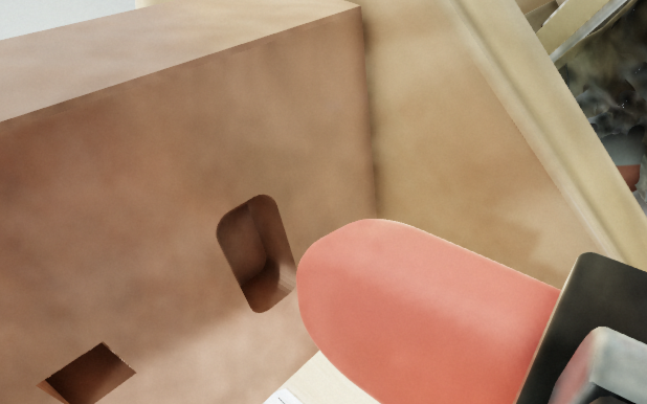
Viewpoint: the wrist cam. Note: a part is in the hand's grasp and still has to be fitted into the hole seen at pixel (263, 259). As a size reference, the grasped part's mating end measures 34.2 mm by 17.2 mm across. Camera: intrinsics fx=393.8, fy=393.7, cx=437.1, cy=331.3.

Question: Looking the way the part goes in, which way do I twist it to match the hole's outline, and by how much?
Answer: Counterclockwise, 10.5°

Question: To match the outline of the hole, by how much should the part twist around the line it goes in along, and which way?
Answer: Anticlockwise, 10.5°.

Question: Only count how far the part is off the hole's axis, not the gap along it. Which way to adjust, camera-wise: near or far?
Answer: Far.

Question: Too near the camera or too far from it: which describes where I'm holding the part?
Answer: Too near the camera.

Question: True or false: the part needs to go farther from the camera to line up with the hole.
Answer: True

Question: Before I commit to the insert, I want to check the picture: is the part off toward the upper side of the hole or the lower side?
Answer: It's off toward the upper side in the picture.

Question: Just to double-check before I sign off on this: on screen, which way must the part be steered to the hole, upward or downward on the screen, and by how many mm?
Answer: Downward, 4 mm

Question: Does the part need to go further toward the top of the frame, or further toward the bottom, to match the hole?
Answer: Further toward the bottom
